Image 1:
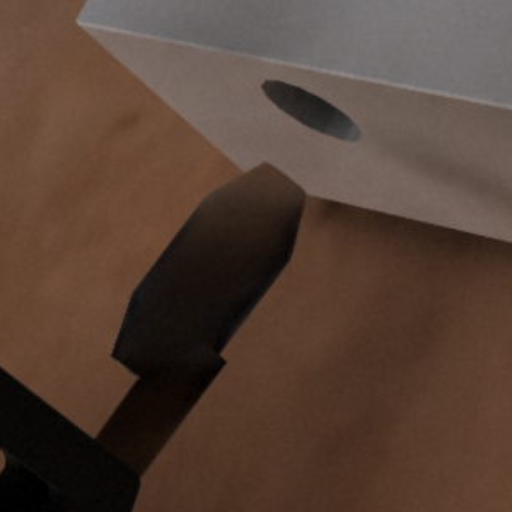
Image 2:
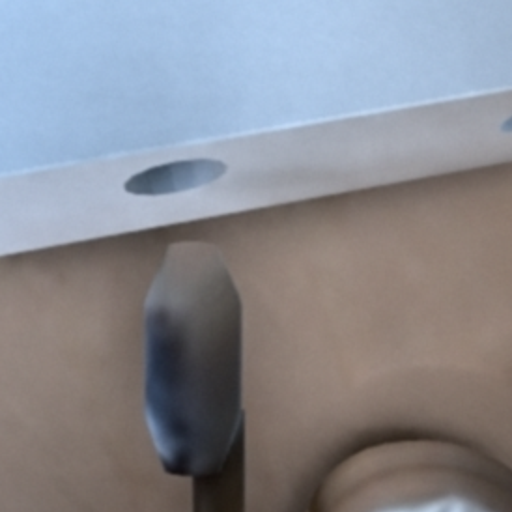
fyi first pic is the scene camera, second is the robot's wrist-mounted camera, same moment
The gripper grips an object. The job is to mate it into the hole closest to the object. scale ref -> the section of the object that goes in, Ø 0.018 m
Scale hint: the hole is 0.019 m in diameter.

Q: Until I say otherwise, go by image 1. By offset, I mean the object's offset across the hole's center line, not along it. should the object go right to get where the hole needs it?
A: no
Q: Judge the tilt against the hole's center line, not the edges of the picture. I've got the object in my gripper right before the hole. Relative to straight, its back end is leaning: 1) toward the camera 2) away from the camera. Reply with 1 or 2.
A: 2
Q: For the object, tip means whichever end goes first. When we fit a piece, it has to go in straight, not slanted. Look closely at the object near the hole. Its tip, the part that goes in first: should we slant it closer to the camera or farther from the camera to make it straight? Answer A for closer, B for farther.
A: B
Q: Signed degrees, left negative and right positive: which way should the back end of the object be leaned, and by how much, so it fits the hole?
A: +7°
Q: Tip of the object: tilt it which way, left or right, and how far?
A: 7° to the left
